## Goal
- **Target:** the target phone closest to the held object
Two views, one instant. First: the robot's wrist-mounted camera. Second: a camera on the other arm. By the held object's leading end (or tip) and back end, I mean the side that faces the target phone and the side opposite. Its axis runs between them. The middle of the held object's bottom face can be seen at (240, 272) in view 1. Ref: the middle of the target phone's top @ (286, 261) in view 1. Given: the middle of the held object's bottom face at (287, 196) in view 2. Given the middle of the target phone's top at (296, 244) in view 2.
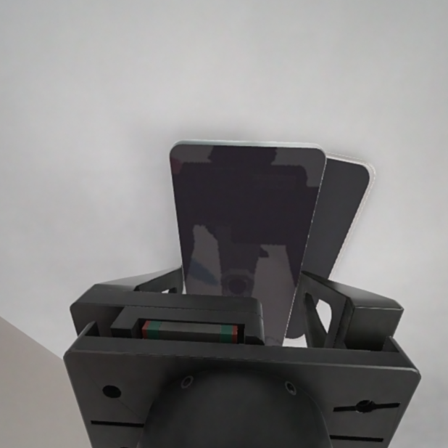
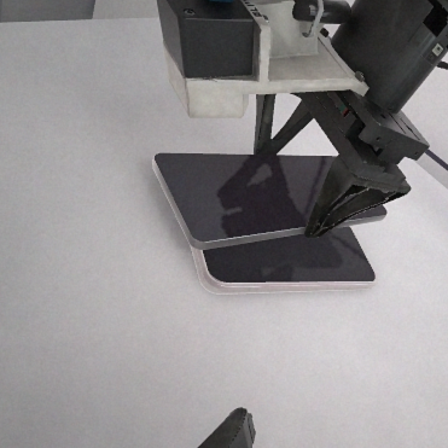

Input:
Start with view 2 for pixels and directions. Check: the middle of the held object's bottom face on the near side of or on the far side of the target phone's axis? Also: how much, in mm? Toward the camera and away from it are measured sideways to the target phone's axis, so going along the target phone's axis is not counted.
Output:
far side, 20.2 mm
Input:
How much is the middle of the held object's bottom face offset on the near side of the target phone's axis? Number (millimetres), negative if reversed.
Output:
-20.2
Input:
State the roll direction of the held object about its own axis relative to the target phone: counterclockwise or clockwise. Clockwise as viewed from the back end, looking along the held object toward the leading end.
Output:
counterclockwise
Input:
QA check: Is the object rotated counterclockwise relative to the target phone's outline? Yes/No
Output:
Yes
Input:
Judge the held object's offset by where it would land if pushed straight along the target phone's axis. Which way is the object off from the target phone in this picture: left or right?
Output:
left
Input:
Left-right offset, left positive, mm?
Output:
26.7 mm
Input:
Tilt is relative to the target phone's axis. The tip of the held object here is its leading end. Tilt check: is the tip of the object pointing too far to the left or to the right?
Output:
right
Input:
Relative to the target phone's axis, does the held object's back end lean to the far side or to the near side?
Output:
near side
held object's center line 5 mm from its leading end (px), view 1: (240, 277)
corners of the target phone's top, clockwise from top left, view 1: (261, 143), (377, 167), (302, 341), (221, 327)
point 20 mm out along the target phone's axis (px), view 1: (290, 275)
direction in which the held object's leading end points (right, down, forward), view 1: [0.05, -0.60, 0.80]
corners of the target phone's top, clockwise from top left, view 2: (185, 194), (347, 220), (379, 282), (210, 284)
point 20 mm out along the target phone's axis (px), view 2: (309, 227)
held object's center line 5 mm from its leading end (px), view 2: (289, 192)
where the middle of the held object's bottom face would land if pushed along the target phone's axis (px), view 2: (276, 212)
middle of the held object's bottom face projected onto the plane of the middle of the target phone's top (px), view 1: (240, 259)
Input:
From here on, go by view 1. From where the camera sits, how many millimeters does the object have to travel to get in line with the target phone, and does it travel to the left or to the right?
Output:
32.7 mm, to the right
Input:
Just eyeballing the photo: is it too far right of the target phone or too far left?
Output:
It's too far left.
